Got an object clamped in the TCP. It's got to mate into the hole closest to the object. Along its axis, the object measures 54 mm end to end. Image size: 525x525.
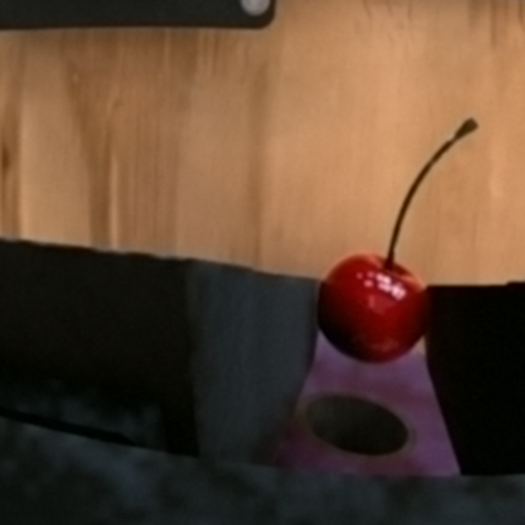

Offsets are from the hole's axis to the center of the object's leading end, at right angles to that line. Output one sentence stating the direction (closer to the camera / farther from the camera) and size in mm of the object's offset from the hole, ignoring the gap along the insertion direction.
The object is 3.1 mm closer to the camera.
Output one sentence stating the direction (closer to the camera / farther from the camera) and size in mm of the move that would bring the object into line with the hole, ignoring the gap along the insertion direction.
Move it 3.1 mm farther from the camera.
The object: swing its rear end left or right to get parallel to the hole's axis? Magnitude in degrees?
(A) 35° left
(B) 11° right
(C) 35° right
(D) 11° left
D
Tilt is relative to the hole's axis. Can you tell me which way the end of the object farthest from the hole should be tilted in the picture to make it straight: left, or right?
Left
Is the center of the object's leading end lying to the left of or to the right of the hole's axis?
left
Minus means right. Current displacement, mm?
4.4 mm
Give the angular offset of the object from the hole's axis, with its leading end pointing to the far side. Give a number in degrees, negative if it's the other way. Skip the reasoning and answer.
1
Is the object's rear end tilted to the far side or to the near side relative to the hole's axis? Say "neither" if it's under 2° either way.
neither
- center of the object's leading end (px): [352, 351]
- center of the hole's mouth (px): [356, 423]
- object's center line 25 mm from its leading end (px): [401, 245]
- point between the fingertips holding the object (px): [373, 295]
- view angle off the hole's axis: 61°
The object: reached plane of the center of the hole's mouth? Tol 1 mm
no
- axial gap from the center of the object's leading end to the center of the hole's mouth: 18.4 mm
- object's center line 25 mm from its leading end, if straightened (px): [378, 237]
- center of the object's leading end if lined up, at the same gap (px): [373, 350]
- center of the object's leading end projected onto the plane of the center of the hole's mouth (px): [335, 425]
